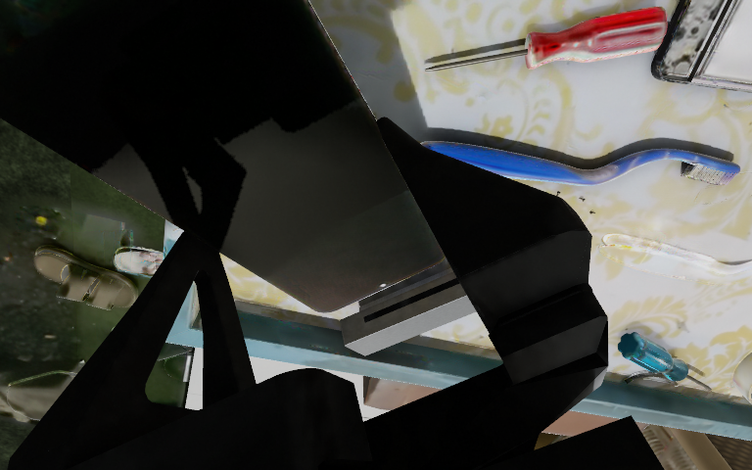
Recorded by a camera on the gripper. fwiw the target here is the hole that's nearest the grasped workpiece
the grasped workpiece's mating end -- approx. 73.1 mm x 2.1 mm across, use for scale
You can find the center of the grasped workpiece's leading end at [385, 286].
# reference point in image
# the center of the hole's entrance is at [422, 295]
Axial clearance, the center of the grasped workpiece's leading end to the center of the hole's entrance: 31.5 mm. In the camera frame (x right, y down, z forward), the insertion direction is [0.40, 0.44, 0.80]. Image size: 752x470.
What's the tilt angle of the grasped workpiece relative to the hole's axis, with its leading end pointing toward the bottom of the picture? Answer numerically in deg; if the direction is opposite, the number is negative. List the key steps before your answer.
Leading end at [385, 286]
50 mm back along its center line: [339, 241]
If it were straight, that would be at [339, 244]
The difference has a component of 2.5 px toward the top of the picture
At about 2.19 px/mm, that's 2.5 / 2.19 = 1.1 mm
Its rear end leans asin(1.1 / 50) = 1° that way, so its leading end points toward the bottom of the picture
Final answer: +1

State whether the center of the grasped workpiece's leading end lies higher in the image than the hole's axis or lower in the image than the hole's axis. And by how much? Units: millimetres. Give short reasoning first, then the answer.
Leading end at [385, 286], hole at [422, 295]
Gap along the axis ≈ 31.5 mm
Pushed straight in, it lands at [407, 305]
Its miss has a component of 8.2 px toward the bottom of the picture
Scale that way ≈ 1.7 px/mm
Offset = 8.2 / 1.7 = 4.8 mm
Final answer: Lower, 4.8 mm

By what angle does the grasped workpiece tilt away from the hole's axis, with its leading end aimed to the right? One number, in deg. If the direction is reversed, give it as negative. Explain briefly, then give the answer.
Leading end at [385, 286]
50 mm back along its center line: [339, 241]
If it were straight, that would be at [339, 244]
The difference has a component of 0.6 px to the right
At about 2.24 px/mm, that's 0.6 / 2.24 = 0.3 mm
Its rear end leans asin(0.3 / 50) = 0° that way
Final answer: 0

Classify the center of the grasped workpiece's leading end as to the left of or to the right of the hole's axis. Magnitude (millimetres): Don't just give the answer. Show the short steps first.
Leading end at [385, 286], hole at [422, 295]
Gap along the axis ≈ 31.5 mm
Pushed straight in, it lands at [407, 305]
Its miss has a component of 16.4 px to the left
Scale that way ≈ 1.71 px/mm
Offset = 16.4 / 1.71 = 9.6 mm
Final answer: Left, 9.6 mm

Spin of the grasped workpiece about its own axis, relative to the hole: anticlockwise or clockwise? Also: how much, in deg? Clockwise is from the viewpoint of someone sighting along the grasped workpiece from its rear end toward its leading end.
Anticlockwise, 2 degrees
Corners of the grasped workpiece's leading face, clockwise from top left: [332, 309], [441, 259], [442, 262], [333, 313]
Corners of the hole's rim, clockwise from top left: [363, 317], [484, 266], [486, 272], [364, 322]
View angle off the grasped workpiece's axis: 31 degrees
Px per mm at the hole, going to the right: 1.7
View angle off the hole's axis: 26 degrees
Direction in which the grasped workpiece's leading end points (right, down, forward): [0.39, 0.47, 0.79]
